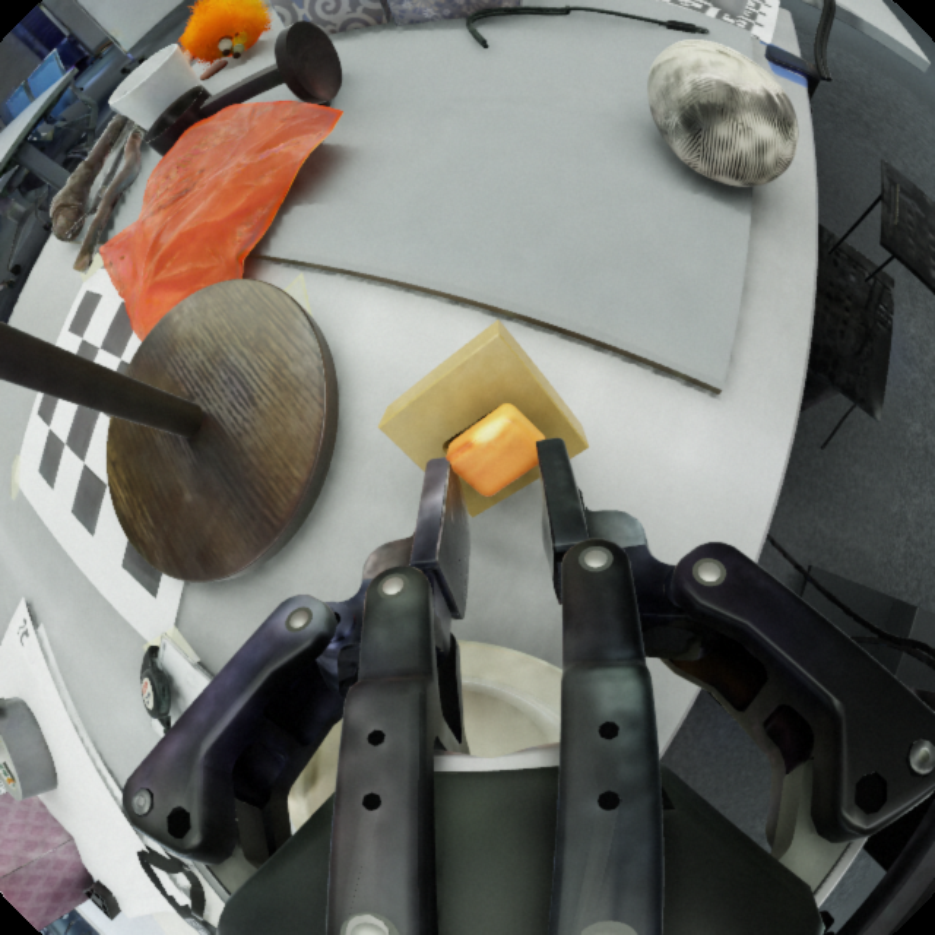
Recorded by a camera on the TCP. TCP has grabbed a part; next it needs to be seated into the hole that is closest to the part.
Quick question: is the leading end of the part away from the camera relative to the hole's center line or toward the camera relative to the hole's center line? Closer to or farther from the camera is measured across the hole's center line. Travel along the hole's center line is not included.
Toward
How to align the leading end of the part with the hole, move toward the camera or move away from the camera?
Away
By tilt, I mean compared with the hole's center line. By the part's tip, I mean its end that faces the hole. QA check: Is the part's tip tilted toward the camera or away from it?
The tip is tilted 9° away from the camera.
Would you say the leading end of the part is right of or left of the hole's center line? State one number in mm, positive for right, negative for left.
0.3
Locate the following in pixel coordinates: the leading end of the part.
(496, 440)
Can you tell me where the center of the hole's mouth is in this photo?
(495, 445)
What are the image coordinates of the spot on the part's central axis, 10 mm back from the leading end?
(498, 455)
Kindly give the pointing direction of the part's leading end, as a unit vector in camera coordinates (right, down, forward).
[0.01, -0.43, 0.90]
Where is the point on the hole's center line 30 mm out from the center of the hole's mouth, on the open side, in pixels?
(494, 513)
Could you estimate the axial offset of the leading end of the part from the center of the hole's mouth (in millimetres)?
5.0 mm
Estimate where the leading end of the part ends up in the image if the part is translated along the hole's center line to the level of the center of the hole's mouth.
(496, 431)
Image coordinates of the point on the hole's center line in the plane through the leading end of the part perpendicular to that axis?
(495, 455)
